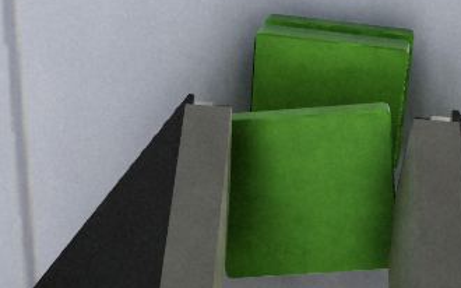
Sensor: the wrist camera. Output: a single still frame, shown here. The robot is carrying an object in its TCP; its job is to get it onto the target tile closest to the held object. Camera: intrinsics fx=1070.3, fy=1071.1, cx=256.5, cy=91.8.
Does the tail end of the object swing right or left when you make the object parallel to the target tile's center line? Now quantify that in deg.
8° left
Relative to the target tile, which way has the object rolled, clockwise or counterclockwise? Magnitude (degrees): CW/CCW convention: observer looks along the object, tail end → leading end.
9° counterclockwise
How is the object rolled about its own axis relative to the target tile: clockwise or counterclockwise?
counterclockwise
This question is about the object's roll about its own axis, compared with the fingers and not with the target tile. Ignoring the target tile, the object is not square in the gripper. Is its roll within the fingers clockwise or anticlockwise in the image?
Anticlockwise
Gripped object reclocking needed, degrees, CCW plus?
-9°
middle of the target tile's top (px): (324, 112)
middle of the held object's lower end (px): (305, 188)
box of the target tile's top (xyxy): [245, 31, 409, 190]
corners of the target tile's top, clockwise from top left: (253, 31), (409, 49), (392, 190), (245, 170)
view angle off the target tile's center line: 23°
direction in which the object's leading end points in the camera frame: [0.04, -0.38, 0.92]
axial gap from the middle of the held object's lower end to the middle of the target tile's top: 28.2 mm
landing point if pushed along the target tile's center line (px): (327, 114)
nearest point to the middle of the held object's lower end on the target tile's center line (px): (302, 186)
